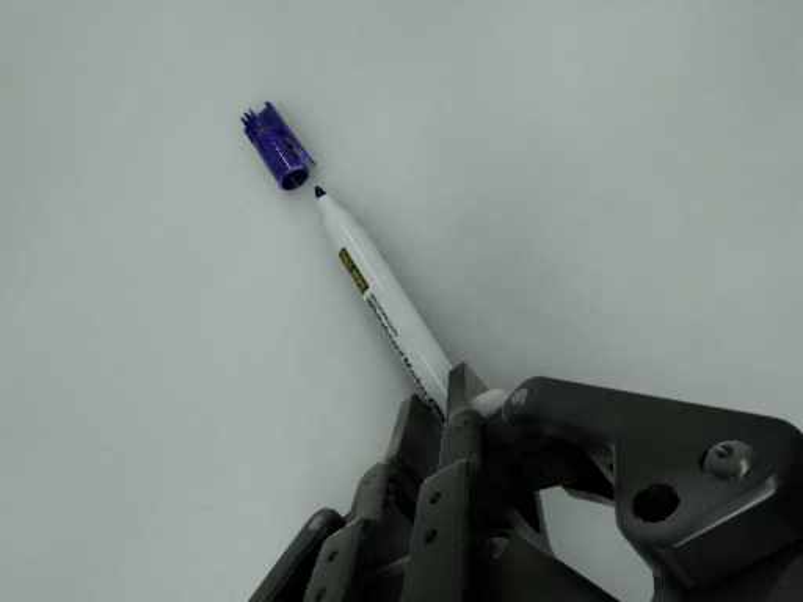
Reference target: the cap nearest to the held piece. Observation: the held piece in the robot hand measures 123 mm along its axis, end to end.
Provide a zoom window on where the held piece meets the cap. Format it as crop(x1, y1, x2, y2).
crop(220, 120, 380, 280)
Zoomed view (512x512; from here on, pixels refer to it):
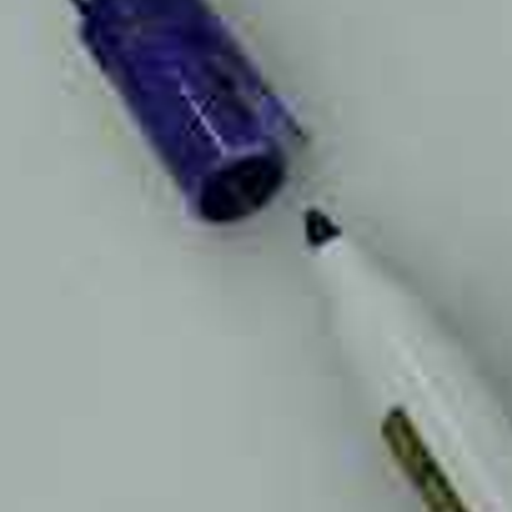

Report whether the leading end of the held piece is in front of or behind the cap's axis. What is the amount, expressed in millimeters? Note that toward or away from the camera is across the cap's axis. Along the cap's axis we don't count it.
in front, 6.4 mm

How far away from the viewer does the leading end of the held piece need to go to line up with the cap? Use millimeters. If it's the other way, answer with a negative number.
6.4

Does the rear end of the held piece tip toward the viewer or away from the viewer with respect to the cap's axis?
toward

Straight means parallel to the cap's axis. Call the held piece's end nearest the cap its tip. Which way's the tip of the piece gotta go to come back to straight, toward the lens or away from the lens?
Toward
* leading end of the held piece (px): (308, 212)
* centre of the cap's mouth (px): (240, 188)
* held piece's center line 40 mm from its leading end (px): (454, 445)
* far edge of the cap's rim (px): (254, 209)
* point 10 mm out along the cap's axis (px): (275, 242)
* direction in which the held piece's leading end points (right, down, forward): [-0.52, -0.81, 0.26]
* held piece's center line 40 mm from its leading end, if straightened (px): (464, 447)
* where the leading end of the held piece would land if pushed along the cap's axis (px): (262, 143)
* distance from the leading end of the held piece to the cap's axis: 8.8 mm
